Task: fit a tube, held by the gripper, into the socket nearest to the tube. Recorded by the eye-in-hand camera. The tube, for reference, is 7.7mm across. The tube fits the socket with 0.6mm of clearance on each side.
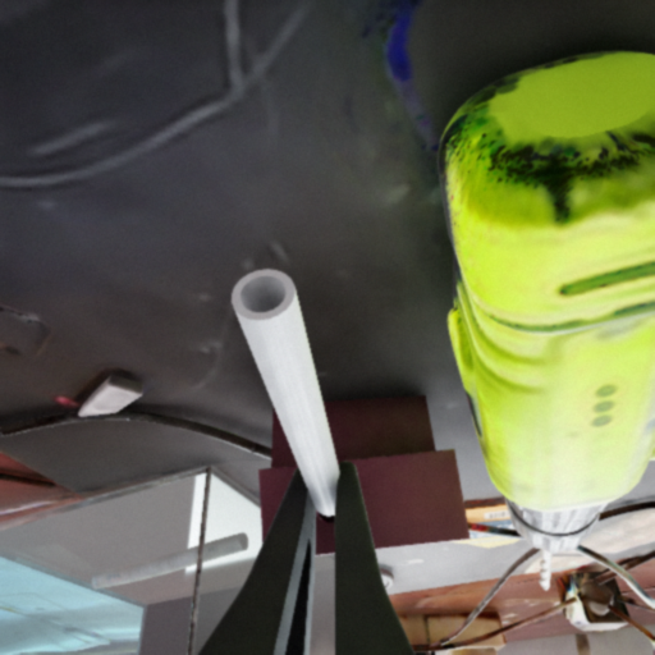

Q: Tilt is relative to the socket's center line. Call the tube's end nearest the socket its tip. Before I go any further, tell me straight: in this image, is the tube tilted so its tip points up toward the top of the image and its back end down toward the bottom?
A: No
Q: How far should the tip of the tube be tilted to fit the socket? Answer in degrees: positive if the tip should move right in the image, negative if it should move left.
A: -5°
